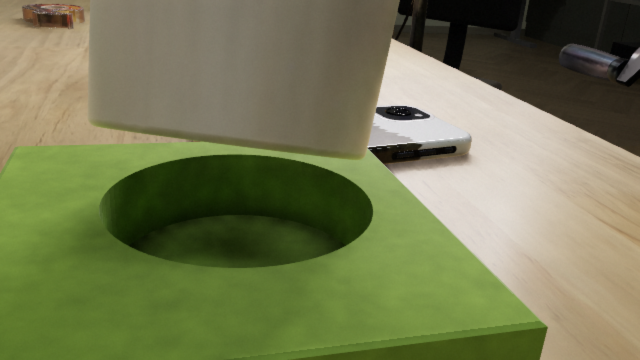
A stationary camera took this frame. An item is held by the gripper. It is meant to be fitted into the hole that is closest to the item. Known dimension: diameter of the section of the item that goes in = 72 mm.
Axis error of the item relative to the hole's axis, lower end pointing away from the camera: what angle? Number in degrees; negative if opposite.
-18.3
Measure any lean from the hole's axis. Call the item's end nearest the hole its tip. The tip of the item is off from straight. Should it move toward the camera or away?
away
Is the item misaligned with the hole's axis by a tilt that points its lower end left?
yes
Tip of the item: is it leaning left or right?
Left.
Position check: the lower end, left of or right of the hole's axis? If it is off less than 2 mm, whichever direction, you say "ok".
left
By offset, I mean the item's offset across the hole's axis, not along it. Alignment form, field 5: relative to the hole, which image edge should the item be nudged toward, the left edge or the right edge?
Right edge
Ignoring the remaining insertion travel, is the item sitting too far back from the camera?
No.
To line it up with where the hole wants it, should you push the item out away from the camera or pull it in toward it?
Push out
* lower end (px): x=230, y=143
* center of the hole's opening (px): x=240, y=199
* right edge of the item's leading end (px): x=361, y=160
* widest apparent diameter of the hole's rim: 273 px
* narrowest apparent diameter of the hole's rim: 113 px
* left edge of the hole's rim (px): x=101, y=198
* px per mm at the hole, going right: 3.7
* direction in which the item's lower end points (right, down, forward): [-0.13, 0.99, 0.05]
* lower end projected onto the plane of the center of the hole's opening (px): x=230, y=208
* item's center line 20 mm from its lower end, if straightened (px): x=231, y=65
